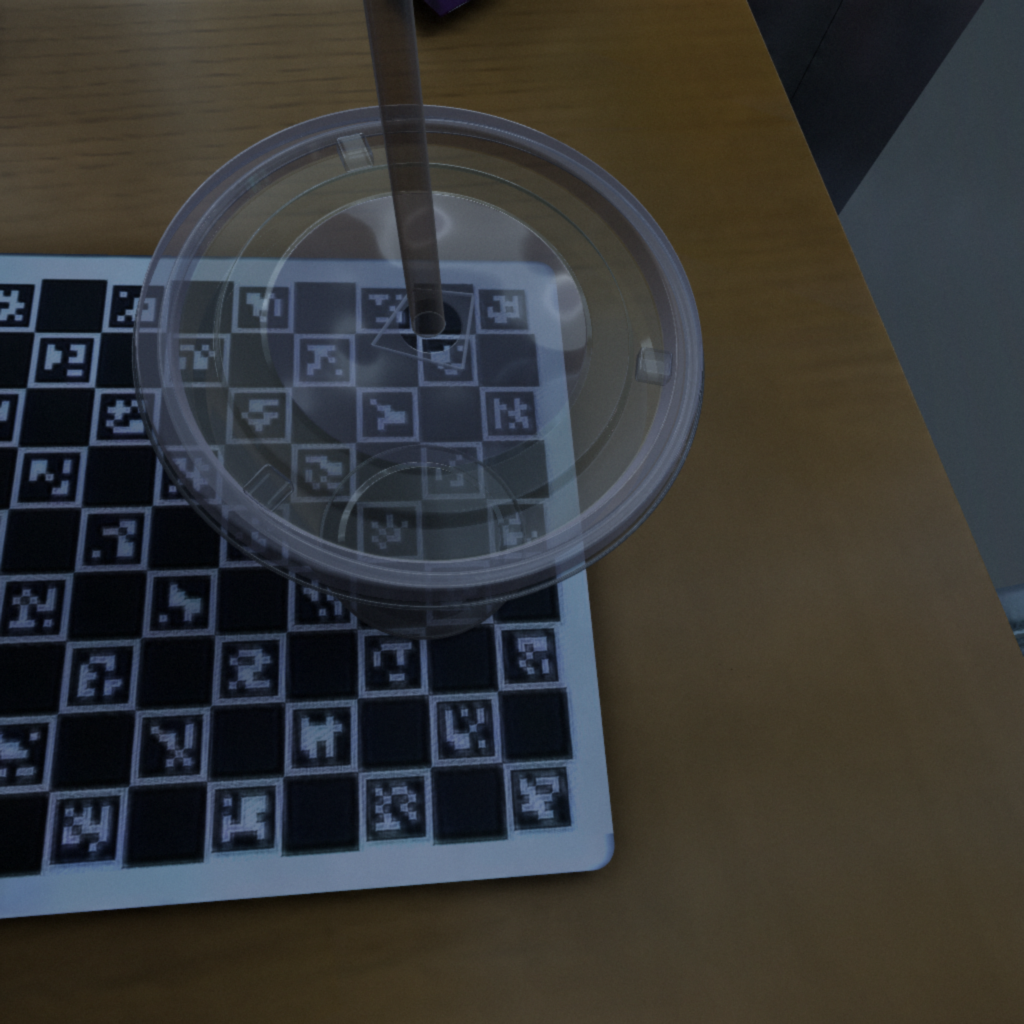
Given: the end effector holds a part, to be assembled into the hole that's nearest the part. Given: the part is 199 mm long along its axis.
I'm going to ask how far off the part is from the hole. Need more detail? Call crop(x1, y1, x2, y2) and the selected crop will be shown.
crop(280, 150, 560, 430)
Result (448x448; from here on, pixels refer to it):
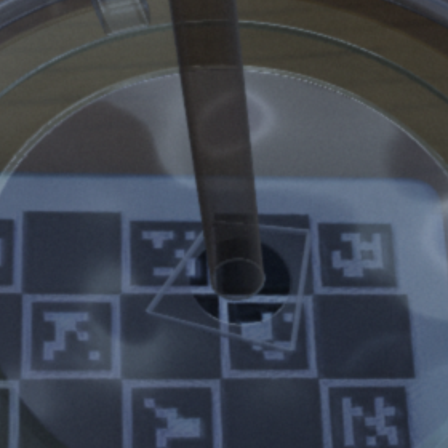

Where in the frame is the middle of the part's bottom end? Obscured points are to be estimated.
[237, 280]

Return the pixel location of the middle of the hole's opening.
[237, 288]

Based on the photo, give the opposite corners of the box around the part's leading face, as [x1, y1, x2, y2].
[209, 259, 265, 301]

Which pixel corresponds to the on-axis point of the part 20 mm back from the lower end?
[219, 138]

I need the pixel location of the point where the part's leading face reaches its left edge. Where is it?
[209, 280]

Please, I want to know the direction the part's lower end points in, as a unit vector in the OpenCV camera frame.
[0.00, 0.50, 0.87]

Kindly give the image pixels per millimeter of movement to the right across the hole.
9.2

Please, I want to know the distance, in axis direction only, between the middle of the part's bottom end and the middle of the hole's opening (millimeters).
1.3 mm

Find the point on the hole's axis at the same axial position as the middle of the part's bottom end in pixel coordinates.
[237, 281]

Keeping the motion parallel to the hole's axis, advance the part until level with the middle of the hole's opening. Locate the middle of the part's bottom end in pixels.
[237, 287]

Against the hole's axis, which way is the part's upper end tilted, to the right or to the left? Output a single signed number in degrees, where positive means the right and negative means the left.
-7

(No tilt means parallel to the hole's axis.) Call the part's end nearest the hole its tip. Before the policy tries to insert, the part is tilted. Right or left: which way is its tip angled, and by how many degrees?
Right, 7 degrees

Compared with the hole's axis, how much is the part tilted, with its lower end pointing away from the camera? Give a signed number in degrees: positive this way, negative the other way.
-8
